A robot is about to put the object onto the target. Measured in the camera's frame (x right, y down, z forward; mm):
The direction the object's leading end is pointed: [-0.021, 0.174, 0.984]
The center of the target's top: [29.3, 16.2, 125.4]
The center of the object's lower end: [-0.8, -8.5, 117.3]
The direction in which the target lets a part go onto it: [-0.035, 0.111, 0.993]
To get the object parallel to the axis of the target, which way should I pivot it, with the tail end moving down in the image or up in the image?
Down
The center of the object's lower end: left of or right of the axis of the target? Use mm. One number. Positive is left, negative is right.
30.4
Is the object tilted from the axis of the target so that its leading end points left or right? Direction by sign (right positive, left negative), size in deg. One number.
1
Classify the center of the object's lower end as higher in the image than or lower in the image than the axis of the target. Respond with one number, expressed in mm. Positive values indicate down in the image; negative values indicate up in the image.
-23.7
